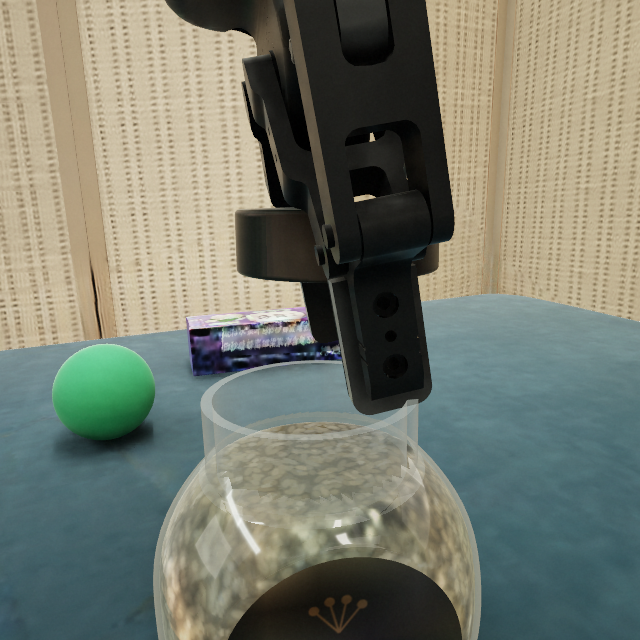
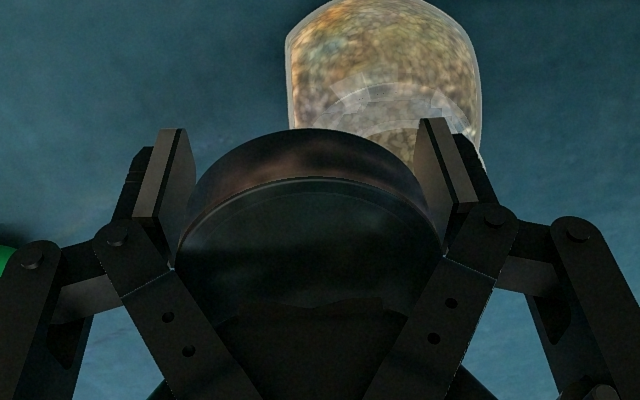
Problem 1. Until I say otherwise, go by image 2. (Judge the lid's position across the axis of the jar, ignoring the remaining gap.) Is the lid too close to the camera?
Yes.

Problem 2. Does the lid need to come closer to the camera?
No.

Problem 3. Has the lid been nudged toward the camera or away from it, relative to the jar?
Toward it

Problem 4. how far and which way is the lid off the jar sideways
28.4 mm left

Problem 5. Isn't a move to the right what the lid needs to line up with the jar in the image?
Yes
